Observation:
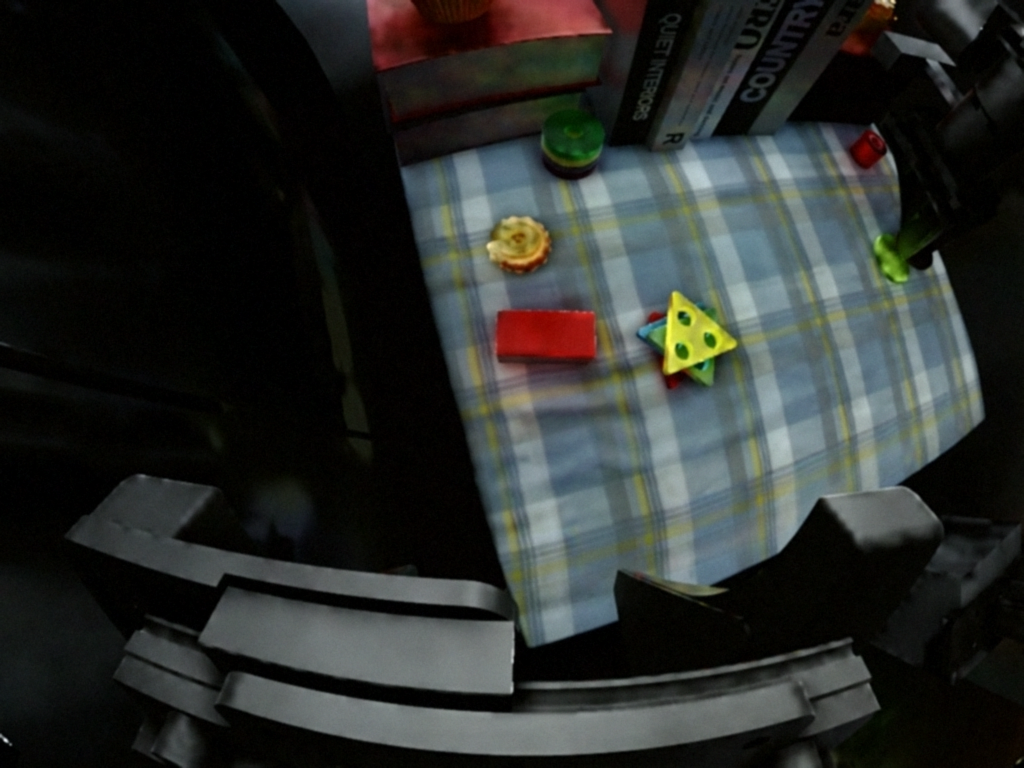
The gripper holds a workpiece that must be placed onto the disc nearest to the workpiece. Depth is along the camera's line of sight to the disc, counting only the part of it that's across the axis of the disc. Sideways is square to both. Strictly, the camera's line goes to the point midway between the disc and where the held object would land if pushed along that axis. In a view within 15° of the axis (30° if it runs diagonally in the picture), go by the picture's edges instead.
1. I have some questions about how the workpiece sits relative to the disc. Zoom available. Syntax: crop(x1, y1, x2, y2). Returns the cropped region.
crop(880, 190, 980, 290)
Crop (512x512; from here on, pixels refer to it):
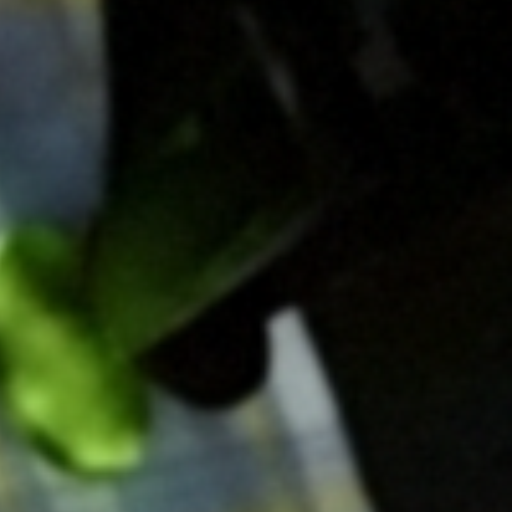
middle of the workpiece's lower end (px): (168, 311)
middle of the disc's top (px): (73, 344)
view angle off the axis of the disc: 52 degrees
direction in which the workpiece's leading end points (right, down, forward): [0.09, 0.35, 0.93]
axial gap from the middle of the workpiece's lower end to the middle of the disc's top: 7 mm
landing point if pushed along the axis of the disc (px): (145, 324)
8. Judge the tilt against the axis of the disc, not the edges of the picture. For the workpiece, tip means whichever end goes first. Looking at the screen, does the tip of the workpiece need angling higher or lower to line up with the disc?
Higher
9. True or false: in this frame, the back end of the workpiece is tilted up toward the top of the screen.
True
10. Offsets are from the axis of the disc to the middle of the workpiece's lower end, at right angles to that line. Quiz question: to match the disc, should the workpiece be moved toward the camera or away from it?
Toward it
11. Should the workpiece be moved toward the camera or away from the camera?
toward the camera
